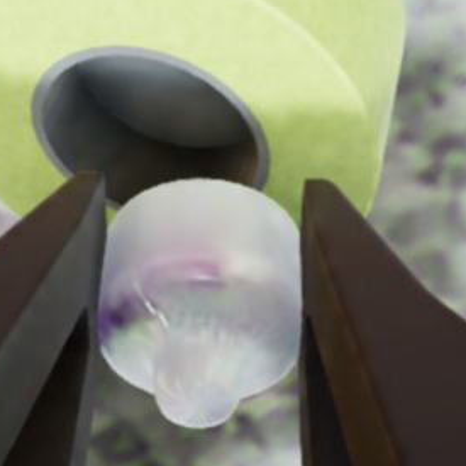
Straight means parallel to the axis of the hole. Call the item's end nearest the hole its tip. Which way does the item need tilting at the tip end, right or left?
Right
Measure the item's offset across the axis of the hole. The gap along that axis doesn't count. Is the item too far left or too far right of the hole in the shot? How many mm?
Right, 10.4 mm
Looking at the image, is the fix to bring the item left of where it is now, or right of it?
The fix is to bring it left.
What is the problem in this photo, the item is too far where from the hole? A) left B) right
B
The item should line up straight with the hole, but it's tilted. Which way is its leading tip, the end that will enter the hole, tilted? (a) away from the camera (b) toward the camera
a
